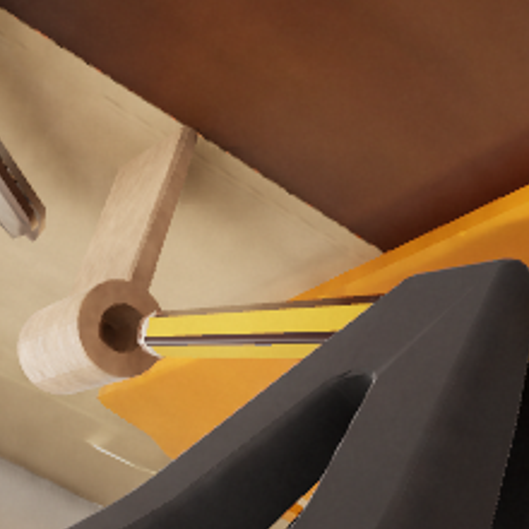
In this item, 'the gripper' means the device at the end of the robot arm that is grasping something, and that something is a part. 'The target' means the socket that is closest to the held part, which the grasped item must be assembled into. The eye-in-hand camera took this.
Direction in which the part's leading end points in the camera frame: [-0.46, -0.02, 0.89]
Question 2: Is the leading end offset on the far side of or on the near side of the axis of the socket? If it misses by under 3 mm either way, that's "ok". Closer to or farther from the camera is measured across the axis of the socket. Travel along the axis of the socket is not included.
ok
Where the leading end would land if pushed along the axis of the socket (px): (128, 342)
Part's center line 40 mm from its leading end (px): (300, 329)
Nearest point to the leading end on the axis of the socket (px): (148, 318)
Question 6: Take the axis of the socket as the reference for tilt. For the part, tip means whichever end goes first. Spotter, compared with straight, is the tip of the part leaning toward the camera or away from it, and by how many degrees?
Away from the camera, 6°
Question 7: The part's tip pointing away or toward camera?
away
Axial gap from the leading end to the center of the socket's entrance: 8.6 mm
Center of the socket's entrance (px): (122, 328)
